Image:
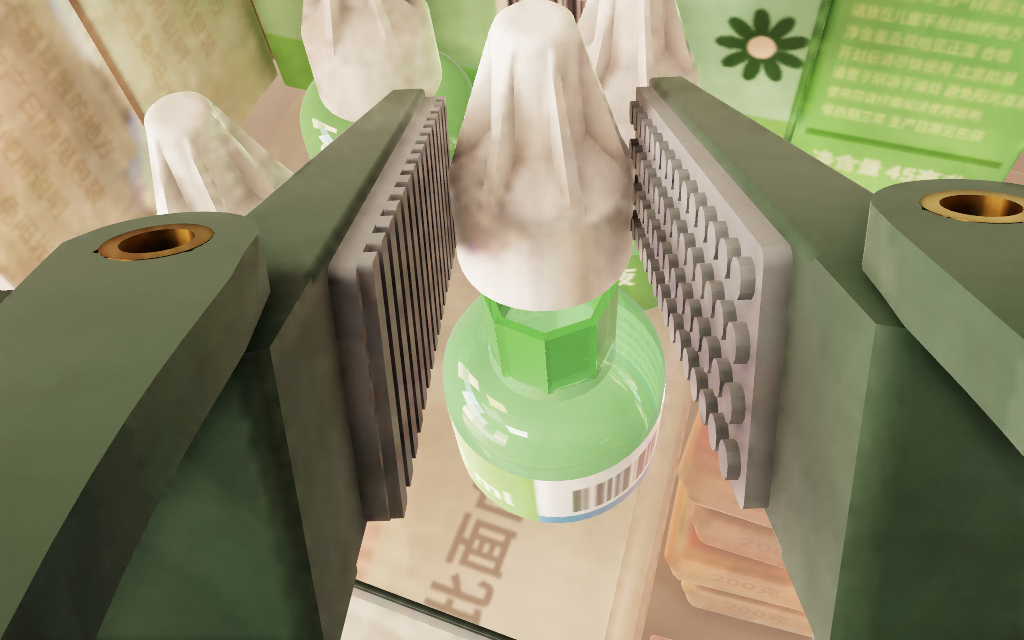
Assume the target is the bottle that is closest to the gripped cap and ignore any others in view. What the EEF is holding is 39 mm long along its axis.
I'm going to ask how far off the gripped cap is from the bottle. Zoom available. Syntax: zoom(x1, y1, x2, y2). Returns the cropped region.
zoom(250, 0, 760, 510)
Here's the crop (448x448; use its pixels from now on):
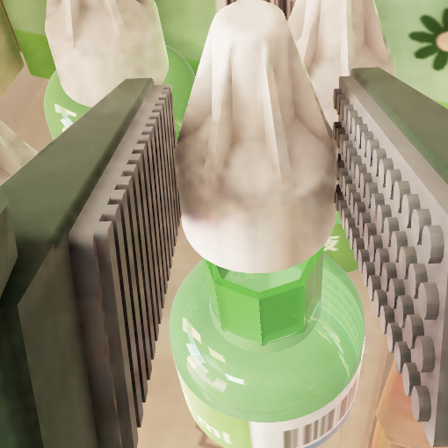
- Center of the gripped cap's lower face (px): [258, 214]
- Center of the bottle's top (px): [261, 246]
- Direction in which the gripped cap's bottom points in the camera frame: [0.06, 0.61, 0.79]
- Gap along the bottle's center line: 2 mm
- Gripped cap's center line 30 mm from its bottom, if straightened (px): [250, 83]
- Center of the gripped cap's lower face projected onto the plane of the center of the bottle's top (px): [258, 222]
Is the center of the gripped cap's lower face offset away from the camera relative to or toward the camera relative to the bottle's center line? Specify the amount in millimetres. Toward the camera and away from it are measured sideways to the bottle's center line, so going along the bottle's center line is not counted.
Away, 5 mm
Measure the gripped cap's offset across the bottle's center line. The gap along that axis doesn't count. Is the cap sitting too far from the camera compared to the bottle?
Yes
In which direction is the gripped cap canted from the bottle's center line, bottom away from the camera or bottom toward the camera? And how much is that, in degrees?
Toward, 5°
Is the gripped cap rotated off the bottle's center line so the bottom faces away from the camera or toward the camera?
Toward
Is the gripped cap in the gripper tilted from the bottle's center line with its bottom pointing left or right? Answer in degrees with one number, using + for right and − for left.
-1
